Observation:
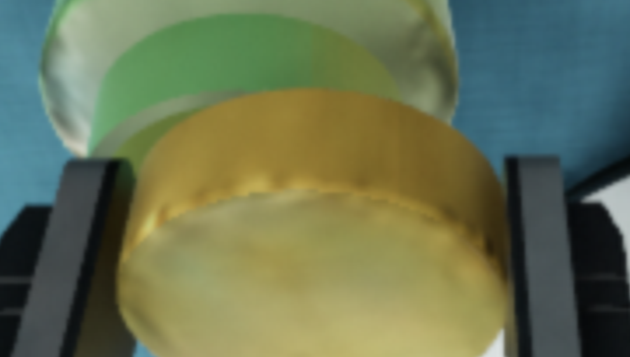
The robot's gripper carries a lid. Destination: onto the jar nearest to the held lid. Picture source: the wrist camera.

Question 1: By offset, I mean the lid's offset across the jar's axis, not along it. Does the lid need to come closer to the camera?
No.
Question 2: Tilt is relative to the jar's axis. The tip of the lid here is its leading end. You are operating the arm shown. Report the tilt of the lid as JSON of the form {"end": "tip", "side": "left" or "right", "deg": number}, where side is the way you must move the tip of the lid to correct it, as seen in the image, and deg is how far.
{"end": "tip", "side": "left", "deg": 4}
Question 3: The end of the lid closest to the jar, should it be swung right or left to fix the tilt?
It should be swung left.
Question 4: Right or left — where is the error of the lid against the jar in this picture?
Right
